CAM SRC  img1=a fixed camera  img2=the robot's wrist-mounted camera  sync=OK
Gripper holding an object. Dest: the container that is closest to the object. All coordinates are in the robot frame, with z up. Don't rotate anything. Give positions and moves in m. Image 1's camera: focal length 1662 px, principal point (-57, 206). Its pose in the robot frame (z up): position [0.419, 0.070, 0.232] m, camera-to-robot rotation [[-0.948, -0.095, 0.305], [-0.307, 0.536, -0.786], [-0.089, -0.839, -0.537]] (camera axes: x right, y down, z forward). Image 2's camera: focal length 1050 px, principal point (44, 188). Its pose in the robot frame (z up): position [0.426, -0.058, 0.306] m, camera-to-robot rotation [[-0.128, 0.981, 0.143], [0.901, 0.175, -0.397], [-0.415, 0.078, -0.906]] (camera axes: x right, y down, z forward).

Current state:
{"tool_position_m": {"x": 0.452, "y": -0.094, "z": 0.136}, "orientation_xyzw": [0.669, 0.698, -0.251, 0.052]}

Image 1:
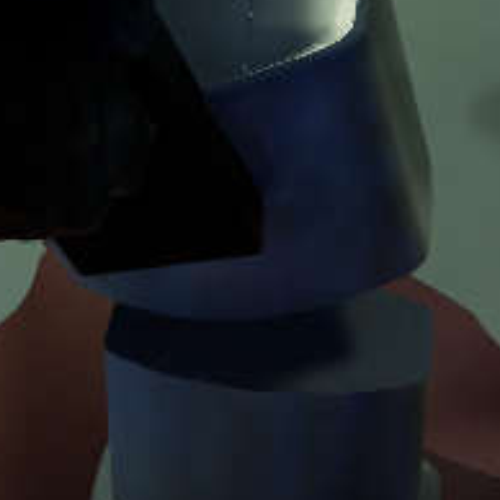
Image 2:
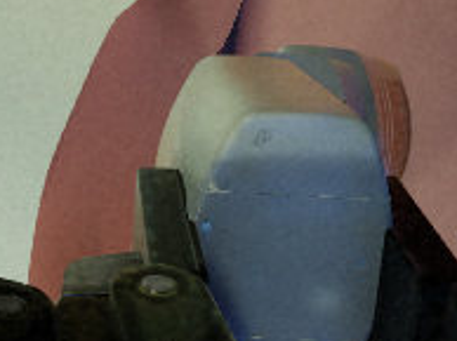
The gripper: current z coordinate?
0.136 m

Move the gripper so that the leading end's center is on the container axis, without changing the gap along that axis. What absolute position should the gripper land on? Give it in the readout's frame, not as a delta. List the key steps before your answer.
Now at {"x": 0.452, "y": -0.094, "z": 0.136}
Move by {"x": -0.004, "y": 0.005, "z": 0.000}
x: 0.452 - 0.004 = 0.448
y: -0.094 + 0.005 = -0.089
z: 0.136 + 0.000 = 0.136
=> {"x": 0.448, "y": -0.089, "z": 0.136}
